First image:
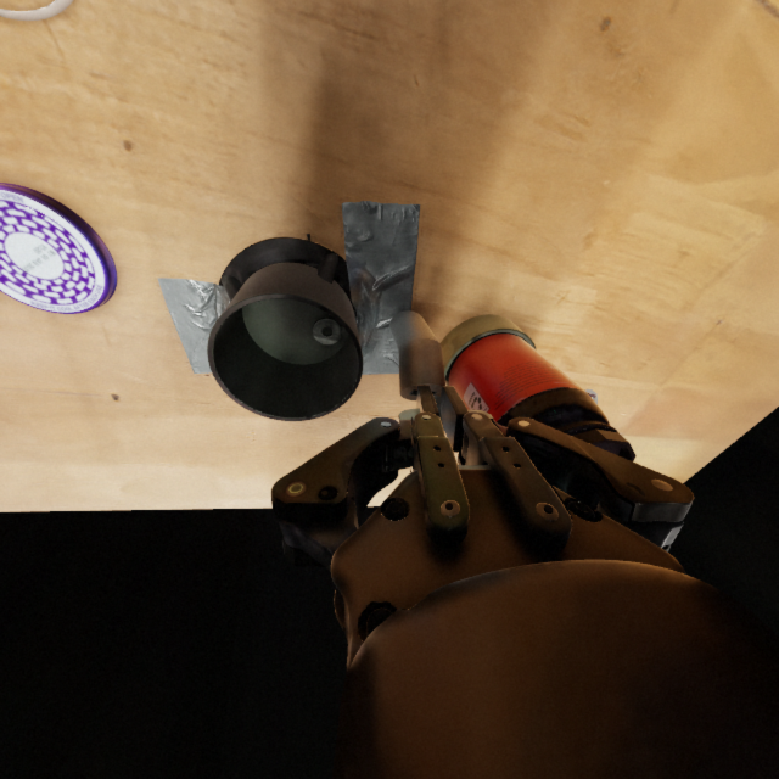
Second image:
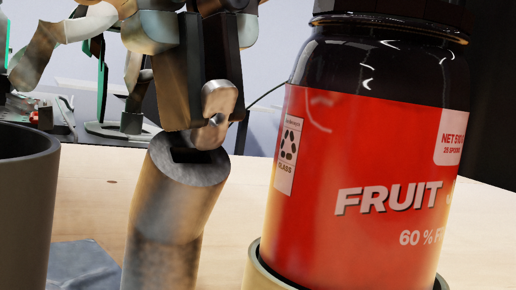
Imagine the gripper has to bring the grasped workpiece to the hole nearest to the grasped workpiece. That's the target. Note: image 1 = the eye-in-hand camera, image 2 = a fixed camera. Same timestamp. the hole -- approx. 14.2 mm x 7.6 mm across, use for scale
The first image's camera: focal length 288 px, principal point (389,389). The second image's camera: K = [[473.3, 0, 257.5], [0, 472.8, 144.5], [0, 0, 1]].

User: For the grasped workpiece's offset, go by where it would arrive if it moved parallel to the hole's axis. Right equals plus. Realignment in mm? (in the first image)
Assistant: -5.4 mm
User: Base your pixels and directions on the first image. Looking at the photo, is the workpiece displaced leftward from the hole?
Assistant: No
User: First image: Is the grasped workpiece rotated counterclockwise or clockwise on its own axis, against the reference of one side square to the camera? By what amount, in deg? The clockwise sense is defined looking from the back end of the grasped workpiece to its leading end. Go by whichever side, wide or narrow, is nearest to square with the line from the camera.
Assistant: Hard to tell from this view: probably between 27° clockwise and 3° counterclockwise. I'd look again from closer, or from another side.
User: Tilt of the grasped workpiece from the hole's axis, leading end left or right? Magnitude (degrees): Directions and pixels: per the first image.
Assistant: 0°
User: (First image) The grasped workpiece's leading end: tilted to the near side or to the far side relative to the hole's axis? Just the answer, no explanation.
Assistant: far side
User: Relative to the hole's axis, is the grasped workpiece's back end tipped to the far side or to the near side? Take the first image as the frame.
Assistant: near side
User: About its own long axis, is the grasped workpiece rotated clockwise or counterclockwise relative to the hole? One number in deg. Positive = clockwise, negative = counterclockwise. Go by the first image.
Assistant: -12
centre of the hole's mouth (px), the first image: (422,393)
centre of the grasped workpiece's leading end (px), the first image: (431,396)
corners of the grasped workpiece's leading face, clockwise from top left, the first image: (424,394), (440,394), (438,398), (423,398)
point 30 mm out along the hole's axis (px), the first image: (425,440)
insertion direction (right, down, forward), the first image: [-0.02, -0.92, 0.38]
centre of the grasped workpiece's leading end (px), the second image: (205,146)
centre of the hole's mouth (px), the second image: (191,155)
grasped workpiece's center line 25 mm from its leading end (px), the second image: (222,83)
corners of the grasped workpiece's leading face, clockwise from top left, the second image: (189,143), (213,140), (220,149), (196,152)
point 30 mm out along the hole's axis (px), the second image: (218,85)
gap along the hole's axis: 2.4 mm
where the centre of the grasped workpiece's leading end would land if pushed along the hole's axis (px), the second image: (203,151)
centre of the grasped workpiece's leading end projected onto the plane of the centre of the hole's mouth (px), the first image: (431,392)
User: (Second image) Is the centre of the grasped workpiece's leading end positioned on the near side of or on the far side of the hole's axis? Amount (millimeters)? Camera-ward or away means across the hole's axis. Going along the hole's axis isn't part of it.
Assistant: far side, 4.4 mm
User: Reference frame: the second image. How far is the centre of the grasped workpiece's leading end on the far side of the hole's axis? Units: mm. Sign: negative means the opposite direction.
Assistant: 4.4
